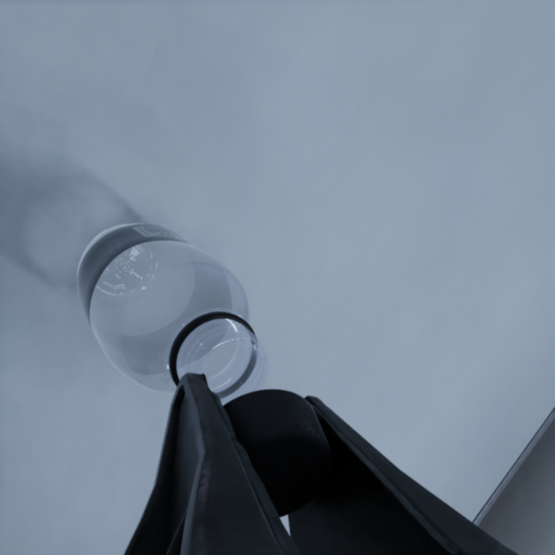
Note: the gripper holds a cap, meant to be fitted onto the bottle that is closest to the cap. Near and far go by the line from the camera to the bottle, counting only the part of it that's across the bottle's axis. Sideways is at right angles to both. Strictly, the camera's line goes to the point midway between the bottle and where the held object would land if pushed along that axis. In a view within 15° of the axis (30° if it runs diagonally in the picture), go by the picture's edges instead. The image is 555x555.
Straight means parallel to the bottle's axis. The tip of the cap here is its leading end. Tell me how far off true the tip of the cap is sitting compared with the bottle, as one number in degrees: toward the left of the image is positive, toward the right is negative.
-19°
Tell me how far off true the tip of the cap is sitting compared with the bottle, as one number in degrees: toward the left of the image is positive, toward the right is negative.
-19°
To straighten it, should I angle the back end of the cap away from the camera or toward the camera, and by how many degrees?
Toward the camera, 3 degrees
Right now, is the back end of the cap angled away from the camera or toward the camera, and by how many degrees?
Away from the camera, 3 degrees
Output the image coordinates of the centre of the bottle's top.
x=233, y=375
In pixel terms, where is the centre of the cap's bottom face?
x=259, y=434
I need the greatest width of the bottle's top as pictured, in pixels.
83 px
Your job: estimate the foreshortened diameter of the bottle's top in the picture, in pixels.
66 px
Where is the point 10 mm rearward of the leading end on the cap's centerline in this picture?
x=269, y=467
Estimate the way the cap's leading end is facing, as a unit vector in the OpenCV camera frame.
[-0.26, -0.48, 0.84]
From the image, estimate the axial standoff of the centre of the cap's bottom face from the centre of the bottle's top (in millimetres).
30 mm
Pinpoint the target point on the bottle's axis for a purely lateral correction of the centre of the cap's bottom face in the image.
x=281, y=422
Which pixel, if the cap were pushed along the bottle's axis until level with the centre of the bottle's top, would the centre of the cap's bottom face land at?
x=214, y=385
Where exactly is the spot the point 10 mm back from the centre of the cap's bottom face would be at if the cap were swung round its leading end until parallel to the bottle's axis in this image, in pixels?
x=279, y=456
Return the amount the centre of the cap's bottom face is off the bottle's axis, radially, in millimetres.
6 mm
